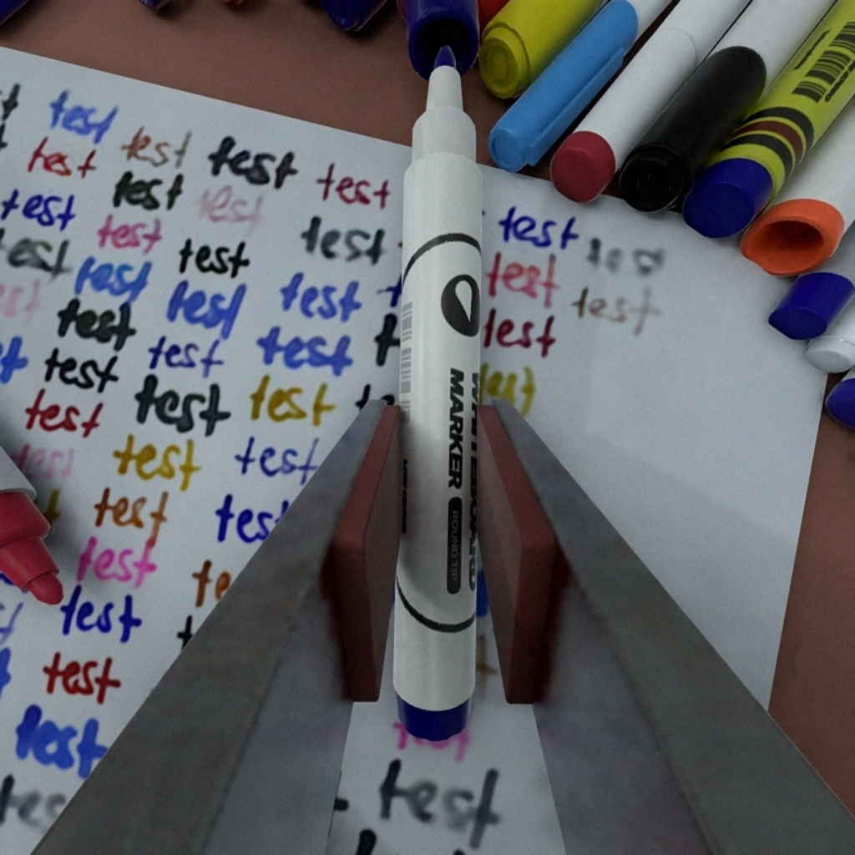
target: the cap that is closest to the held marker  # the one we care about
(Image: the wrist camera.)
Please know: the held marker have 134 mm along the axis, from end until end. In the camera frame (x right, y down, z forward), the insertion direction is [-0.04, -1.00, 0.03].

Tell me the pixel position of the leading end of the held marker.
[445, 46]

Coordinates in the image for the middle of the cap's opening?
[443, 50]

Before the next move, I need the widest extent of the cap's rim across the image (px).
64

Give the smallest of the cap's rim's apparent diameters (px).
58

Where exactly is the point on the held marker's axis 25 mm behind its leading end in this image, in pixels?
[443, 170]

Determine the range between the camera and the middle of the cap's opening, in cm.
12.1 cm

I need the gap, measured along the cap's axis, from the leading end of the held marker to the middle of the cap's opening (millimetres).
9.3

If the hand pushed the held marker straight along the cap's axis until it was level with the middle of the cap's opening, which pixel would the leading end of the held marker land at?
[443, 2]

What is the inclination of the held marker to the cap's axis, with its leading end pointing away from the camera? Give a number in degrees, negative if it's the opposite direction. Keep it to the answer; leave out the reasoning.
-1

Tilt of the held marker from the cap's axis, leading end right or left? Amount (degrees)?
3° right

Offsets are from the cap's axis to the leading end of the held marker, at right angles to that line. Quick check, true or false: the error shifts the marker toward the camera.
True

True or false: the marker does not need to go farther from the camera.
False

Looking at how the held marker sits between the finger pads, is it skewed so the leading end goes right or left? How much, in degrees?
1° right

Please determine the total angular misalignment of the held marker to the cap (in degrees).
4
